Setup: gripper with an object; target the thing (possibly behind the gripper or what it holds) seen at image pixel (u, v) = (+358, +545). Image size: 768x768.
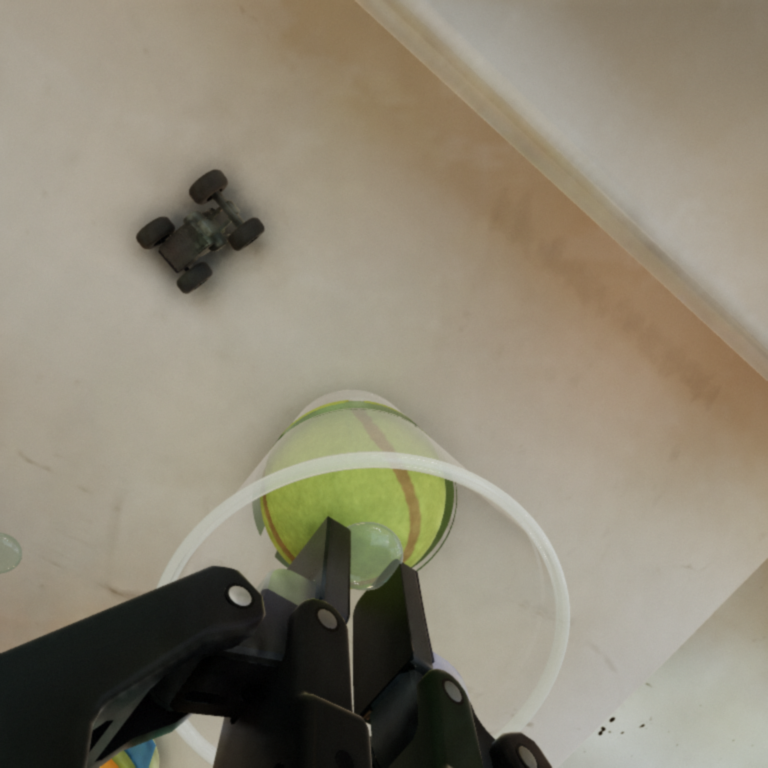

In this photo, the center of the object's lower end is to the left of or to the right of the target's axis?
Right
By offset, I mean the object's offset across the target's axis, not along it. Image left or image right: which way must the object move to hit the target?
Image left
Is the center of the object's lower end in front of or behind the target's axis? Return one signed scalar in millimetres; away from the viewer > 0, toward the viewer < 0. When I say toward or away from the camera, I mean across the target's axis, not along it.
-2
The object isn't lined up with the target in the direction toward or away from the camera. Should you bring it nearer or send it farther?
Farther
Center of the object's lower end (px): (365, 550)
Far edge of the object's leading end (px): (368, 580)
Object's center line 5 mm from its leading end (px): (366, 560)
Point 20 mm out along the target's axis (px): (362, 590)
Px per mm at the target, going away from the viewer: 2.9
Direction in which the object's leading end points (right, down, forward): [-0.06, -0.27, 0.96]
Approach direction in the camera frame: [-0.10, -0.30, 0.95]
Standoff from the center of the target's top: 6 mm
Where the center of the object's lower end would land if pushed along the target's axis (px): (364, 538)
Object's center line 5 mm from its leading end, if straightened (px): (367, 561)
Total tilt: 2.7°
